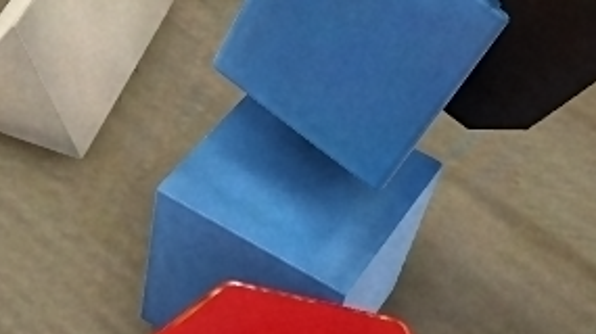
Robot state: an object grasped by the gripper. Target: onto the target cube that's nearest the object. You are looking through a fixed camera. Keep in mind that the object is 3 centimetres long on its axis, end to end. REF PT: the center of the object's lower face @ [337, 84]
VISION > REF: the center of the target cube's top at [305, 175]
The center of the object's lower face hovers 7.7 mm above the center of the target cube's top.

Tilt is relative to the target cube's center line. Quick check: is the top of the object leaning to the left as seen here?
No.

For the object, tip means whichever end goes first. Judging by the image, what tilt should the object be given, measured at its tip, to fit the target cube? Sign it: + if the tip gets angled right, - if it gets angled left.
14.7°

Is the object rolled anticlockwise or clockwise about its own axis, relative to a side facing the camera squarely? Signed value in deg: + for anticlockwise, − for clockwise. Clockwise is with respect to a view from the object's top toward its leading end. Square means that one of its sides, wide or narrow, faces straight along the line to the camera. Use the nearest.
-5.9

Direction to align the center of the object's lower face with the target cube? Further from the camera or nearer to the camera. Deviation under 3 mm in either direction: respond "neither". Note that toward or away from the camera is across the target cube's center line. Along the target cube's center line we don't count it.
Nearer

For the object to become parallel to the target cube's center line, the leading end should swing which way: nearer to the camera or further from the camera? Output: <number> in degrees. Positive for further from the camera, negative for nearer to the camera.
4.4

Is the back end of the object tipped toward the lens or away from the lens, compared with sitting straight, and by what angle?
Away from the lens, 4.4°

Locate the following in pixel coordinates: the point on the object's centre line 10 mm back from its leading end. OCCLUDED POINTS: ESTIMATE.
[372, 28]

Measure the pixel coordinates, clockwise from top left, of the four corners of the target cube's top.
[269, 69], [445, 162], [346, 296], [154, 188]

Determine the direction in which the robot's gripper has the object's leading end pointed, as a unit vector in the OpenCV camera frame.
[-0.41, 0.53, 0.74]

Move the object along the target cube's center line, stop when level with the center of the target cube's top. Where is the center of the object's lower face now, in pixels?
[325, 125]
